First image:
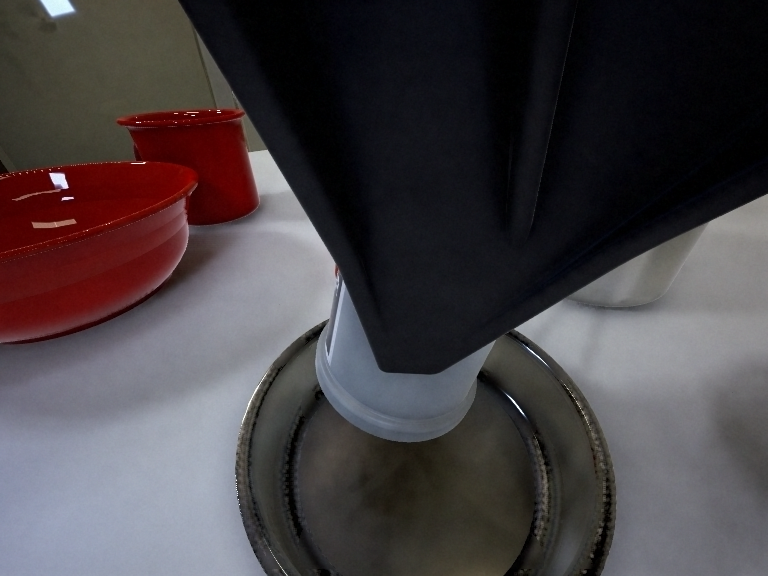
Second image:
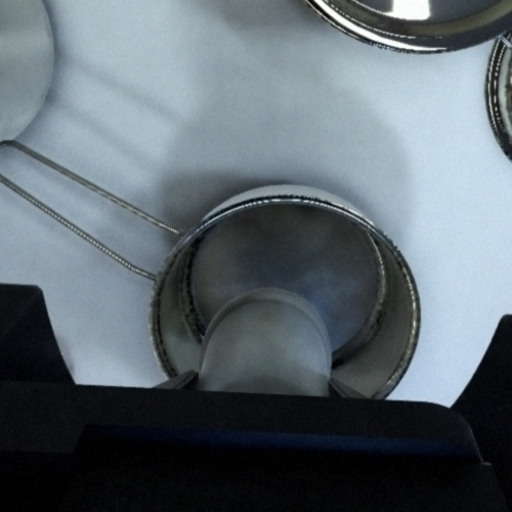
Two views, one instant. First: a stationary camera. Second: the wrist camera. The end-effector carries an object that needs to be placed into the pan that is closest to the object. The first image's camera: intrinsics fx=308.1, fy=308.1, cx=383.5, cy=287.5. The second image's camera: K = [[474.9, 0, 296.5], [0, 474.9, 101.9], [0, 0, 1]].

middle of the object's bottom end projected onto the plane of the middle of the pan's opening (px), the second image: [266, 341]
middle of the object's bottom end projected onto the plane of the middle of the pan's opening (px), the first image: [394, 380]
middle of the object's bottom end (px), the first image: [394, 367]

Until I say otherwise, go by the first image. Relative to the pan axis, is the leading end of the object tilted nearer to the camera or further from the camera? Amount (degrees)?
2° further

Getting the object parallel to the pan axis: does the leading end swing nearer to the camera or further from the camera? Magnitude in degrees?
2° nearer
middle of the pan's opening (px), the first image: [416, 402]
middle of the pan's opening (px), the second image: [285, 324]
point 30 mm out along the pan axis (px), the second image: [285, 388]
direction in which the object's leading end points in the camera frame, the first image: [-0.19, 0.78, 0.60]

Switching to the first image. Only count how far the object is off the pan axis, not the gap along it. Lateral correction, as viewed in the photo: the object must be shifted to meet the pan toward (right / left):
Right

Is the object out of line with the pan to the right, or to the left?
left
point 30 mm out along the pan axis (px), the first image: [420, 324]

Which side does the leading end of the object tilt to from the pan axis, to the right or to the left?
left

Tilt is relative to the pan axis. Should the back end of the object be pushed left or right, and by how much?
Left, 12°
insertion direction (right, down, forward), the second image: [-0.02, -0.18, 0.98]
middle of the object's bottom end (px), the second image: [266, 353]
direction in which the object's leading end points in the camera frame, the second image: [-0.04, 0.04, 1.00]

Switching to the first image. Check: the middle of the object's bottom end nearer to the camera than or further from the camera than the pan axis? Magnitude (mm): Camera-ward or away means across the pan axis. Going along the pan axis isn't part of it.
7 mm further

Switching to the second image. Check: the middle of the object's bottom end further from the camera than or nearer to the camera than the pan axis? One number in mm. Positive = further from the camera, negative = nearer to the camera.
+7

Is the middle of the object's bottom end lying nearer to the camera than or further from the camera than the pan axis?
further

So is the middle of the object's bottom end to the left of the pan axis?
yes

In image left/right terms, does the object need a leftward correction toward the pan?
No
